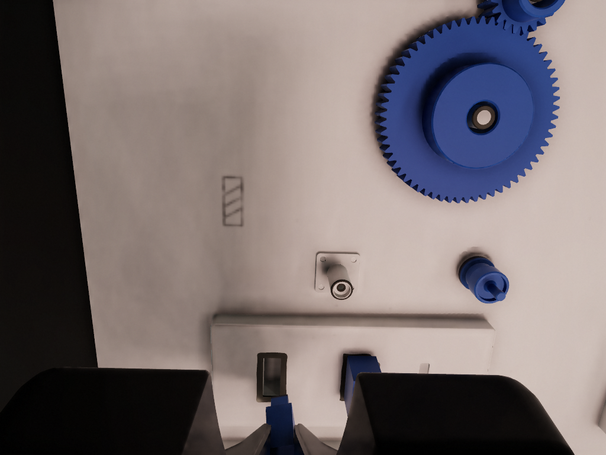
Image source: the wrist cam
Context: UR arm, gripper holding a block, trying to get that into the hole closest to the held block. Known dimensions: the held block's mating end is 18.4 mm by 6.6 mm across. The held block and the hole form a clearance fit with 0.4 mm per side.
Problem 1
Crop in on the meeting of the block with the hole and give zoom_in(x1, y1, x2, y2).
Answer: zoom_in(190, 275, 370, 455)
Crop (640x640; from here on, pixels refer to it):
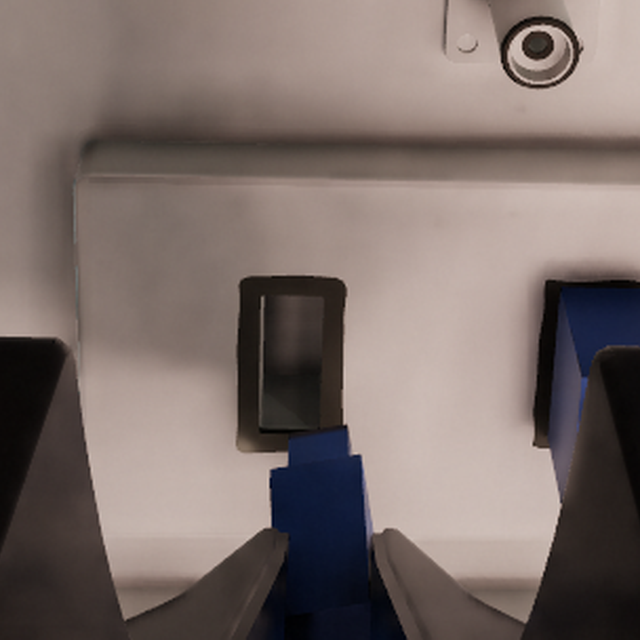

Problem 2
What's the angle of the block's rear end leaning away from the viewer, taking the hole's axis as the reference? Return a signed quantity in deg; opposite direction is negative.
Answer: -13

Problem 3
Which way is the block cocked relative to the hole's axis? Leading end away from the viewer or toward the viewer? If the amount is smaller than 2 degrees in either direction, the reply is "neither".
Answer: away

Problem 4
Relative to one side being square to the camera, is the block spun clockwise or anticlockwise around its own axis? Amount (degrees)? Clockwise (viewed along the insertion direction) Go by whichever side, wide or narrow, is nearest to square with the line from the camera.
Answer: 9 degrees anticlockwise

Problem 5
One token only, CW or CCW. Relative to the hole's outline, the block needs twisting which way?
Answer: CW

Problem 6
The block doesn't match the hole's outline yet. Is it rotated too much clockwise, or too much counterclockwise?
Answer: It's rotated too much counterclockwise.

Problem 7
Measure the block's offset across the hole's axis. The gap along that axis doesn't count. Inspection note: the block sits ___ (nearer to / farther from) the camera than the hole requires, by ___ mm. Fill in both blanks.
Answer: Farther from, 7 mm

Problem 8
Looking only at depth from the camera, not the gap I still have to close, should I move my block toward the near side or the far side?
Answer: Toward the near side.

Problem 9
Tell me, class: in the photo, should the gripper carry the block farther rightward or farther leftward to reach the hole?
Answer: It should carry it farther leftward.

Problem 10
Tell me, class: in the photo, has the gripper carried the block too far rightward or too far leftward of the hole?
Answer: It has carried it too far rightward.

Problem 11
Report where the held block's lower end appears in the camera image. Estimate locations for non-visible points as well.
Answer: (331, 507)

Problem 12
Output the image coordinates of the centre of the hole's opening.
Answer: (290, 366)

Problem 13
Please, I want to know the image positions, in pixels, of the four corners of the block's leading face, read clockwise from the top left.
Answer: (288, 433), (348, 423), (373, 581), (314, 591)

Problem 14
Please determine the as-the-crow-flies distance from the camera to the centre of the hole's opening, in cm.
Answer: 18.9 cm

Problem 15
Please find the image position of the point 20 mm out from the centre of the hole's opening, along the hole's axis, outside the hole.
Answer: (284, 488)

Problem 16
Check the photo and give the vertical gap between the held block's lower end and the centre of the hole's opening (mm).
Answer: 15

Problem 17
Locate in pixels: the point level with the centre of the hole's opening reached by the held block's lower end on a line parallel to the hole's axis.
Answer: (332, 414)
